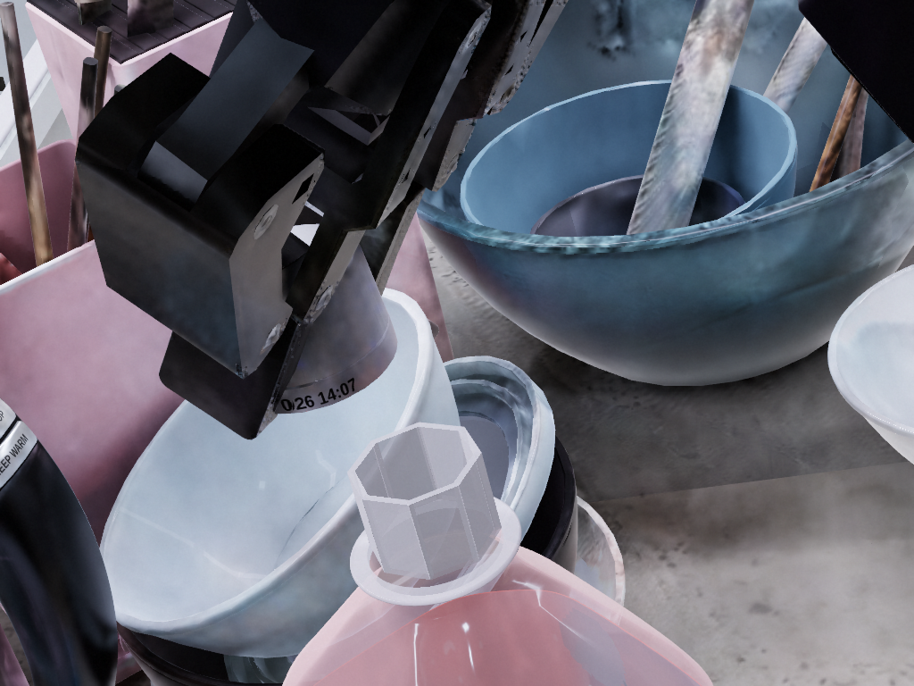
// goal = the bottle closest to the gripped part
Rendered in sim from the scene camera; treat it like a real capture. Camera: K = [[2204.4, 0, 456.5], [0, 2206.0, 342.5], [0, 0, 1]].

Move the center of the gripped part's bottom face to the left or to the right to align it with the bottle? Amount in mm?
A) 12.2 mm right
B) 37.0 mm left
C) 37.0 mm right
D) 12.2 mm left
A

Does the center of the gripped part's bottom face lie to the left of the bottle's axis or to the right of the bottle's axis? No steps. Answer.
left

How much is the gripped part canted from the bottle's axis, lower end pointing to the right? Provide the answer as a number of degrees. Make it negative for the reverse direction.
+1.9

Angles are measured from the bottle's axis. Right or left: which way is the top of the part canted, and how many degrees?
Left, 1.9 degrees

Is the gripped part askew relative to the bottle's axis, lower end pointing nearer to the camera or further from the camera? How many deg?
1.1° nearer

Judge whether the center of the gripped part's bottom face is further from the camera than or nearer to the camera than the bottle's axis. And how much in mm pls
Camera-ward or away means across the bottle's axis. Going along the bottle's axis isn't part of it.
7.5 mm further
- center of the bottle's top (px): (413, 462)
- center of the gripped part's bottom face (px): (315, 364)
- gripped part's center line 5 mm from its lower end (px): (307, 342)
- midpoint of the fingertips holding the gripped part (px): (267, 346)
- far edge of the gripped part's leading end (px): (304, 323)
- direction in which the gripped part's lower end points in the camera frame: [0.25, 0.82, 0.52]
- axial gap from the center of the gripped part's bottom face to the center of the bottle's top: 22.1 mm
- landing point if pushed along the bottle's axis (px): (344, 459)
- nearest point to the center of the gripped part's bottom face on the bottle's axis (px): (385, 366)
